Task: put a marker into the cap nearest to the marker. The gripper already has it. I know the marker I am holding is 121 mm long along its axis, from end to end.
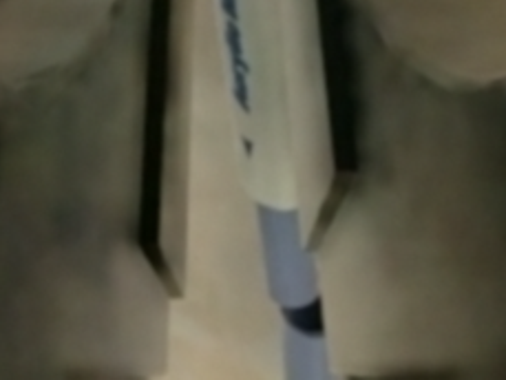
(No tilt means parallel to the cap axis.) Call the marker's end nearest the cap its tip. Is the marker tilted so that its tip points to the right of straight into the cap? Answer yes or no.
yes

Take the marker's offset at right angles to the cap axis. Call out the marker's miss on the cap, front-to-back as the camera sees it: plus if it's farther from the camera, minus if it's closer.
-2.9 mm

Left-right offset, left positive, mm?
3.7 mm

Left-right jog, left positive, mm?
-3.7 mm

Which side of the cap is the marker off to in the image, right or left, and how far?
Left, 3.7 mm

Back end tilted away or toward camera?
toward

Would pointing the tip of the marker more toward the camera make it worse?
No

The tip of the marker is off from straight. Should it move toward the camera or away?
toward
